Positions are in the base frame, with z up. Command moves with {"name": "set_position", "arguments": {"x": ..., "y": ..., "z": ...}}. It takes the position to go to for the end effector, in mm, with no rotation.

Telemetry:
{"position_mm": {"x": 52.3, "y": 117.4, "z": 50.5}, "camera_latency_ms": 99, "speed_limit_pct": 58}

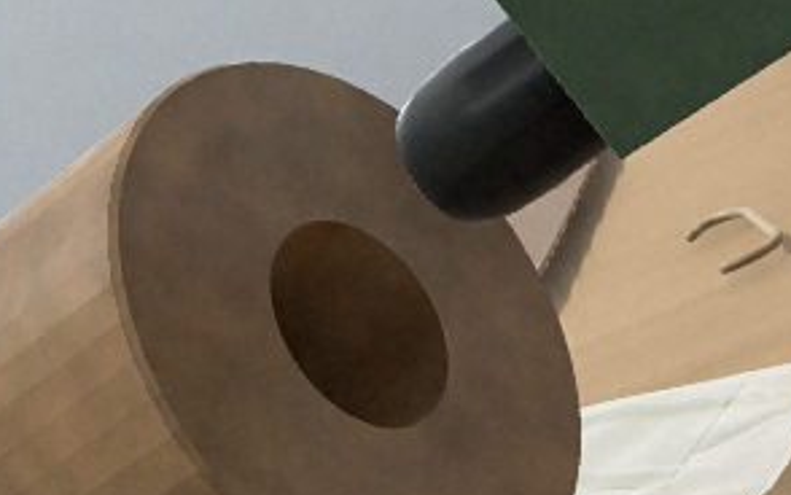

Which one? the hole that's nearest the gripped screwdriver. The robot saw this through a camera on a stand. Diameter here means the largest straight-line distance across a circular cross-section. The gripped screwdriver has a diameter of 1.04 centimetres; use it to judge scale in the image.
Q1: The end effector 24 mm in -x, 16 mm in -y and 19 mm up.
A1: {"name": "set_position", "arguments": {"x": 28.3, "y": 101.4, "z": 69.5}}
